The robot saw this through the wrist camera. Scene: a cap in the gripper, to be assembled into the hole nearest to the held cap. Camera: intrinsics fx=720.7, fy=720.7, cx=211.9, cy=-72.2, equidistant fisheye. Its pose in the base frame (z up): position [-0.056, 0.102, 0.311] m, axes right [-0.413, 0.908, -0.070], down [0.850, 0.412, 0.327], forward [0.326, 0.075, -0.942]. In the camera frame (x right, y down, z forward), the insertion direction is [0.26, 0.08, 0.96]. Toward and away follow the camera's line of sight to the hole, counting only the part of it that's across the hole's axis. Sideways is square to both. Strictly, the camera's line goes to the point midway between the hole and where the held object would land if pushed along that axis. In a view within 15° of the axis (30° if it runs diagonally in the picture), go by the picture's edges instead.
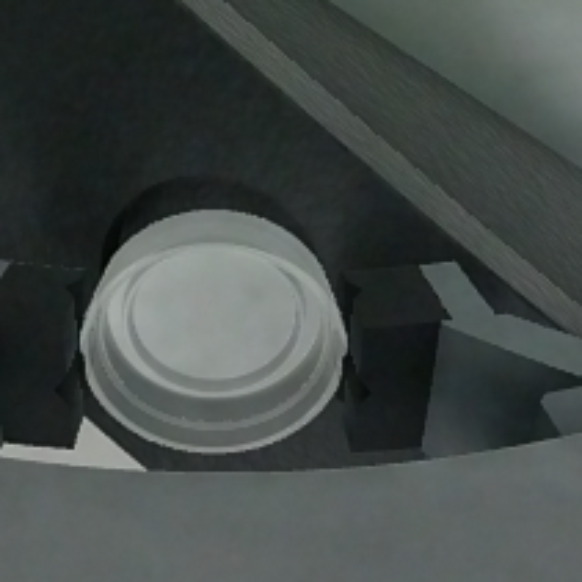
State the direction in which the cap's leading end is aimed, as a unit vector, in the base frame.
[0.32, 0.09, -0.94]
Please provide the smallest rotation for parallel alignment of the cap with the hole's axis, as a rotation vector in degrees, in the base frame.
[14, 2, 5]
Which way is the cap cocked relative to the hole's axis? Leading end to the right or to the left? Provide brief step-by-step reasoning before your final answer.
Leading end at (214, 311)
10 mm back along its center line: (213, 350)
If it were straight, that would be at (192, 344)
The difference has a component of 20.8 px to the right
At about 8.12 px/mm, that's 20.8 / 8.12 = 2.6 mm
Its rear end leans asin(2.6 / 10) = 15° that way, so its leading end points to the left
Answer: Left
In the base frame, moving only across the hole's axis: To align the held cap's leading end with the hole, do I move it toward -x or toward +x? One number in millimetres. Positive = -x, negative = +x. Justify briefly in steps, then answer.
Move to the right ≈ -2.8 mm, along [-0.03, 0.94, 0.35]
Move further from the camera ≈ -0.7 mm, along [0.96, -0.07, 0.26]
x: -2.8 × -0.03 + -0.7 × 0.96 = -0.6 mm
Answer: 0.6
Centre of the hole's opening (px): (208, 284)
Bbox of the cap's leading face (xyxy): [98, 207, 329, 399]
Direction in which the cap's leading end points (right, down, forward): [0.01, 0.00, 1.00]
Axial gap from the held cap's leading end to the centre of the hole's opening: 4.3 mm
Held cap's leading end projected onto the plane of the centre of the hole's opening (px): (222, 298)
